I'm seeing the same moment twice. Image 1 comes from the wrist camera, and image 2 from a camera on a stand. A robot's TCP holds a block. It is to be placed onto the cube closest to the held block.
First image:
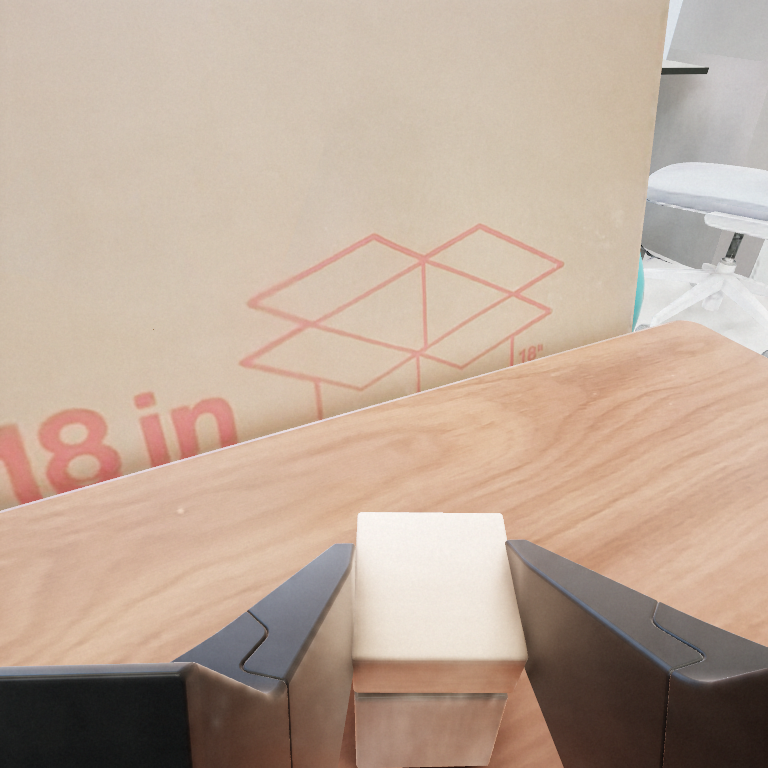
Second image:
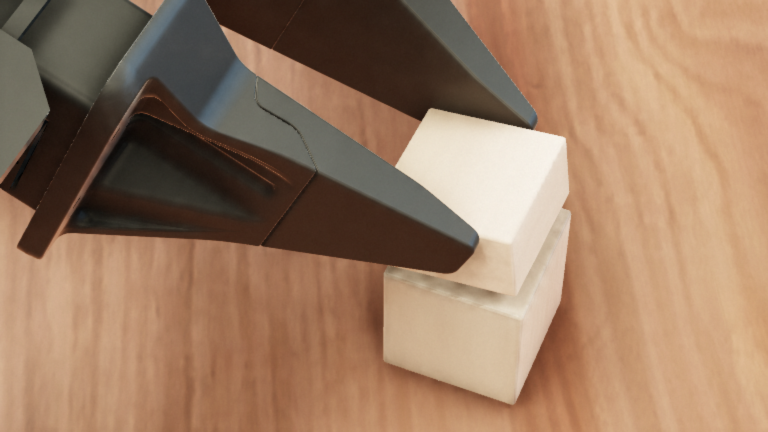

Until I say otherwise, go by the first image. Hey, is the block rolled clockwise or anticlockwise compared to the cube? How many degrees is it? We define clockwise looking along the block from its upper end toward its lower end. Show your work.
Across its lower end, its midline runs from (356, 616) to (502, 617)
Matched to the cube, that would run from (356, 617) to (502, 615)
So it's rolled about 1° clockwise
Answer: 1 degree clockwise

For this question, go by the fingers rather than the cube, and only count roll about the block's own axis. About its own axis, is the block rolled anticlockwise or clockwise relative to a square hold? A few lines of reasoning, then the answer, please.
Across its lower end, its midline runs from (356, 616) to (502, 617)
Square in the fingers, that would run from (356, 618) to (502, 615)
So it's rolled about 2° clockwise
Answer: Clockwise

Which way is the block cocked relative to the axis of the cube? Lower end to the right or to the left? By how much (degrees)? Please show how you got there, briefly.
Lower end at (429, 616)
10 mm back along its center line: (432, 592)
If it were straight, that would be at (433, 586)
The difference has a component of 0.6 px to the left
At about 5.39 px/mm, that's 0.6 / 5.39 = 0.1 mm
Its upper end leans asin(0.1 / 10) = 1° that way, so its lower end points to the right
Answer: 1 degree right

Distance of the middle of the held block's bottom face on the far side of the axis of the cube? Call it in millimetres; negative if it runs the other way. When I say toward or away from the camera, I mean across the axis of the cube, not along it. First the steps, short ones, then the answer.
The first image: lower end at (429, 616), cube at (426, 625)
The second image: lower end at (475, 228), cube at (477, 240)
Let g be the gap along the axis, d the offset away from the first image's camera, and s the offset to the right in the first image
s ≈ 0.4 mm
In the first image it looks 1.8 mm out along the axis: 0.53 g + 0.85 d = 1.8
In the second image it looks 2.4 mm out along the axis: 0.62 g - 0.4 d - 0.67 s = 2.4
Solving: g = 4.0 mm, d = -0.4 mm
Answer: -0.4

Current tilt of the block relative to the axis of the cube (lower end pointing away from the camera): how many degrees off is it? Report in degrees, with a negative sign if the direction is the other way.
8

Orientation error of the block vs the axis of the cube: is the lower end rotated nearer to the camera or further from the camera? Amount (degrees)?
8 degrees further
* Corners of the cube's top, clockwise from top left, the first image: (357, 564), (484, 566), (510, 700), (353, 700)
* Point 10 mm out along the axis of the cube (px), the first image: (430, 596)
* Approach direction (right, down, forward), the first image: [-0.04, 0.82, 0.57]
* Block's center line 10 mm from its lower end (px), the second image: (470, 191)
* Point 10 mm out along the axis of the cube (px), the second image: (478, 208)
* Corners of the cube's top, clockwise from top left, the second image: (434, 167), (573, 209), (523, 319), (379, 272)
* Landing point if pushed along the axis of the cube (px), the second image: (474, 241)
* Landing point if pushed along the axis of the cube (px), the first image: (427, 628)

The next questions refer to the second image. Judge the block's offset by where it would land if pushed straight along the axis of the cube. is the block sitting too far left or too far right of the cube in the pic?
too far left

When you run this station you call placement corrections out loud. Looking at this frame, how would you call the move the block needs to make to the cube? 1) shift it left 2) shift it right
2
